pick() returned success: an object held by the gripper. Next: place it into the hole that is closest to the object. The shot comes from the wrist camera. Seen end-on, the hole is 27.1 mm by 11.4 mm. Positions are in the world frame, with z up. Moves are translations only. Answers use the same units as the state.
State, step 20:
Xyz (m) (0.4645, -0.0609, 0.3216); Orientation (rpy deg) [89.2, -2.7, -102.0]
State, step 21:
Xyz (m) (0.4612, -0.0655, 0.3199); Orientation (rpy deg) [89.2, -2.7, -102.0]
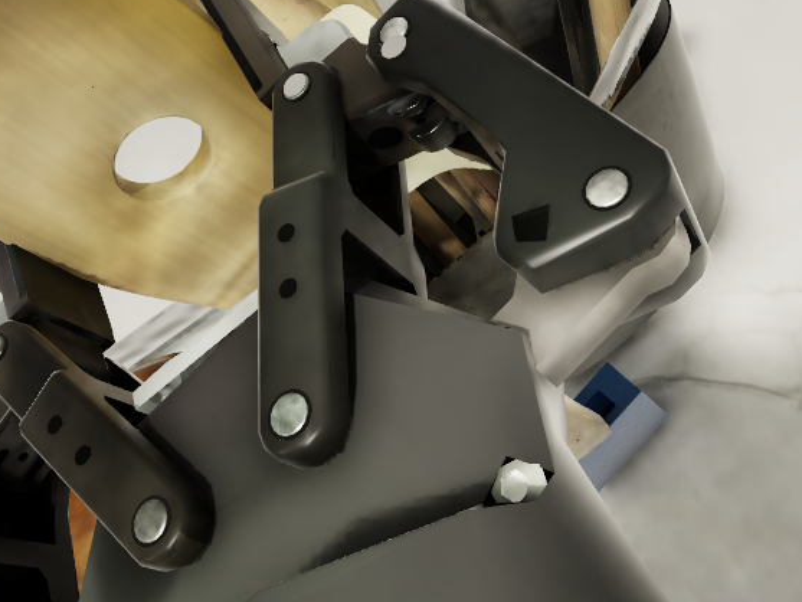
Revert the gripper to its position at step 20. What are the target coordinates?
(0.4645, -0.0609, 0.3216)
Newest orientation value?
[89.2, -2.7, -102.0]
